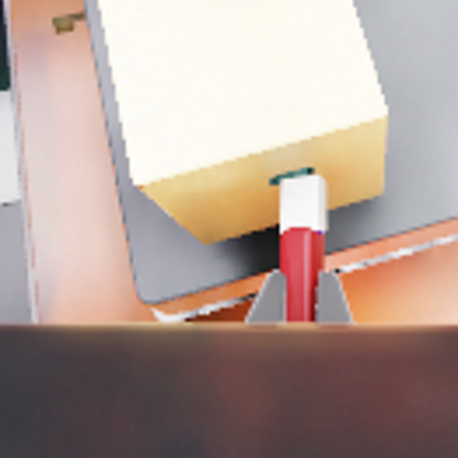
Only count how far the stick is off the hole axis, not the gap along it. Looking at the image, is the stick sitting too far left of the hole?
No
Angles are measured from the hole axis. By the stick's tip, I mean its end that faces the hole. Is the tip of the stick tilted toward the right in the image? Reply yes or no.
yes
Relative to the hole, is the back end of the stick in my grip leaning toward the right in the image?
No
